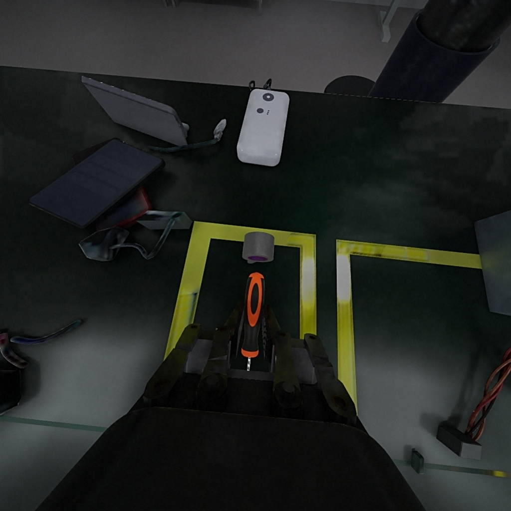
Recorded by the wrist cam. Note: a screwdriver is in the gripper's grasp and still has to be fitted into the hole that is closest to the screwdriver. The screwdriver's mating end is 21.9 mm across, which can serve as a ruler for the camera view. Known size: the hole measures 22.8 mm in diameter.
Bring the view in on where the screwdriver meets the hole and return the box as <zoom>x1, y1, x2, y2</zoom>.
<zoom>210, 240, 320, 350</zoom>
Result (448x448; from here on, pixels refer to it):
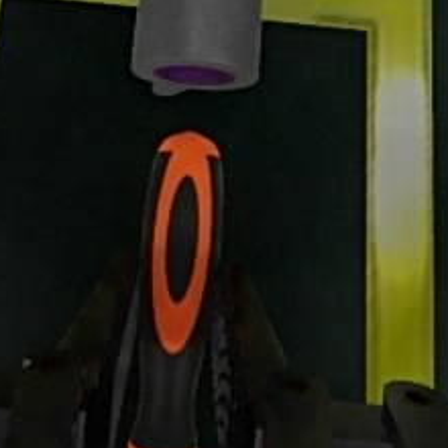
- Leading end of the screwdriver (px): (190, 131)

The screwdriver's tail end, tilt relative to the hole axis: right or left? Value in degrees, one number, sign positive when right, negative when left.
0
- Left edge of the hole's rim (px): (157, 72)
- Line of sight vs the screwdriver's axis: 82°

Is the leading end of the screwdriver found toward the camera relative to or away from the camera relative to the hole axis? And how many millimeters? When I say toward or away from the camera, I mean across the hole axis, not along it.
Unclear from this view: probably between 10.0 mm toward and 2.0 mm away. A closer look or another angle would help.
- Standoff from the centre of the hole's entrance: 17.5 mm
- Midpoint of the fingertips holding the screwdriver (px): (176, 298)
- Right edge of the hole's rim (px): (231, 79)
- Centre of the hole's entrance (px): (194, 76)
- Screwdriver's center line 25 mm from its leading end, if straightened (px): (183, 218)
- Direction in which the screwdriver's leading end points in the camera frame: [0.09, -0.96, 0.25]
